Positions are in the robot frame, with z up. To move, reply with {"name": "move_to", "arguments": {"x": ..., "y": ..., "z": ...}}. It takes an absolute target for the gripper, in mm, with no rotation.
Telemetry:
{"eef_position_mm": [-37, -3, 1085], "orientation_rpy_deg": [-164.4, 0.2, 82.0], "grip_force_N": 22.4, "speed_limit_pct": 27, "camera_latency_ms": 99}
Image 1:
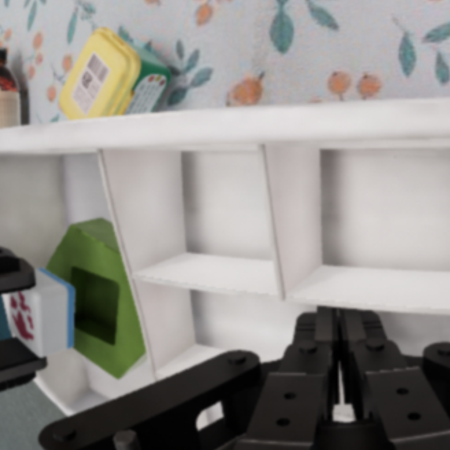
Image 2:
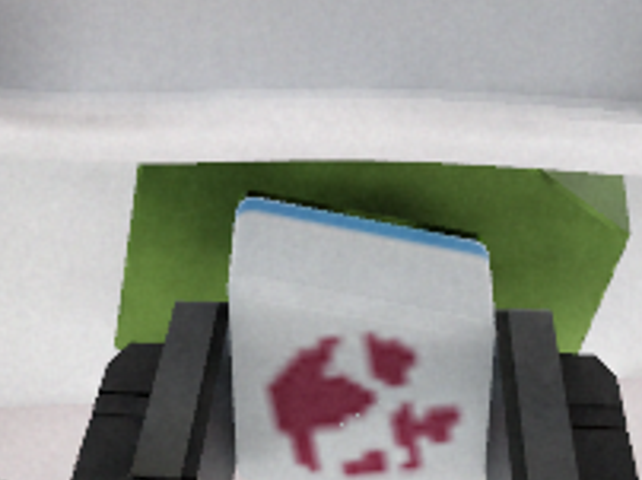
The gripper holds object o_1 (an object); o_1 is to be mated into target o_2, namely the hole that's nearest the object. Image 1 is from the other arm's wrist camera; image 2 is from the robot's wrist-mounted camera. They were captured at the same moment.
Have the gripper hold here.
{"name": "move_to", "arguments": {"x": -37, "y": -3, "z": 1085}}
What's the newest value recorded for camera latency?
99 ms
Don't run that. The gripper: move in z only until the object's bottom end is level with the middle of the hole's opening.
{"name": "move_to", "arguments": {"x": -37, "y": -3, "z": 1073}}
